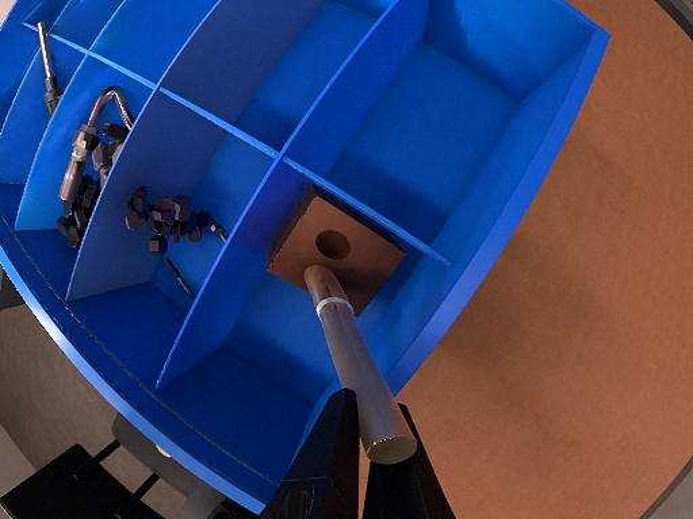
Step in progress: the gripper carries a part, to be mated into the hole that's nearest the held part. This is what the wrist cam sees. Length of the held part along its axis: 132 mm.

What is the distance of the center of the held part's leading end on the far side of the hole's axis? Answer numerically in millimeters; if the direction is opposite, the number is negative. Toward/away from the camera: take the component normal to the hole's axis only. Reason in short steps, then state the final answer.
Leading end at (319,276), hole at (333,244)
Gap along the axis ≈ 7.1 mm
Pushed straight in, it lands at (318,271)
Its miss has a component of 20.6 px further from the camera
Scale that way ≈ 1.42 px/mm
Offset = 20.6 / 1.42 = 14.5 mm
So: 14.5
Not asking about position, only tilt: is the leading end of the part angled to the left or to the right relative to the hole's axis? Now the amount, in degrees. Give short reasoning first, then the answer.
Leading end at (319,276)
50 mm back along its center line: (336,317)
If it were straight, that would be at (330,320)
The difference has a component of 6.1 px to the right
At about 2.0 px/mm, that's 6.1 / 2.0 = 3.0 mm
Its rear end leans asin(3.0 / 50) = 3° that way, so its leading end points to the left
So: left, 3°
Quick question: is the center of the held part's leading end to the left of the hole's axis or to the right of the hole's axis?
left
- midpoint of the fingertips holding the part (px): (363,398)
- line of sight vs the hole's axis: 23°
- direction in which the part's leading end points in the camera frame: [-0.24, -0.37, 0.90]
